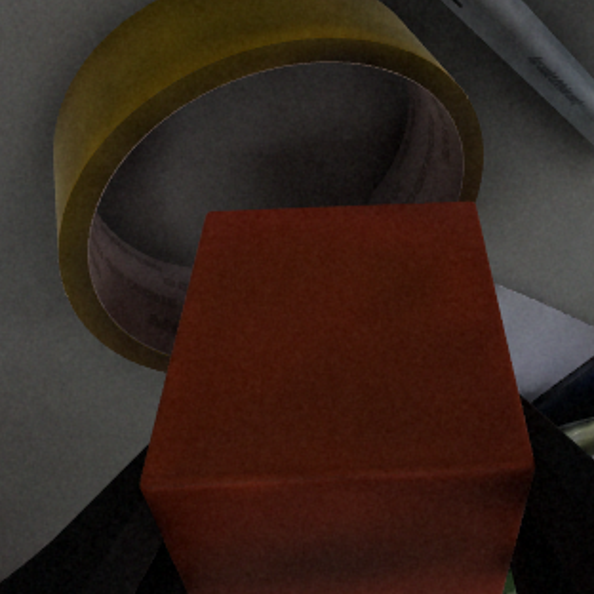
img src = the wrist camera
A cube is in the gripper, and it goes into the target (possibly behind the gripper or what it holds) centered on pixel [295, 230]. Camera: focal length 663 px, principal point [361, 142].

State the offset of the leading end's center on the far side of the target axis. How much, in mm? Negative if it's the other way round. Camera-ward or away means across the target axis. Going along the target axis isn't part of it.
12
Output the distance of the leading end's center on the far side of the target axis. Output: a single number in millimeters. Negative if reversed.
12
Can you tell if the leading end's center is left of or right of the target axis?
Right
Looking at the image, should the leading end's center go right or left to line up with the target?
Left
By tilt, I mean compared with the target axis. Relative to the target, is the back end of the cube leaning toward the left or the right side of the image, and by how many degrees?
Toward the left side, 18.7 degrees
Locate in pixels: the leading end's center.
[345, 296]
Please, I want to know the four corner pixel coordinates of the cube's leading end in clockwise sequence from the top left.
[205, 208], [475, 197], [456, 366], [240, 376]
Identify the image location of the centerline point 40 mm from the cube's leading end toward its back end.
[350, 501]
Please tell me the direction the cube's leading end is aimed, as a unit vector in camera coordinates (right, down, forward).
[-0.04, -0.59, 0.80]
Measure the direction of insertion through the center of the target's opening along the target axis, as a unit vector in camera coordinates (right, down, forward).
[-0.37, -0.55, 0.75]
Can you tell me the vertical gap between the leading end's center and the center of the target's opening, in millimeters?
11 mm
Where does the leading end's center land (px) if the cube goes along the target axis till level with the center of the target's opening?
[326, 258]
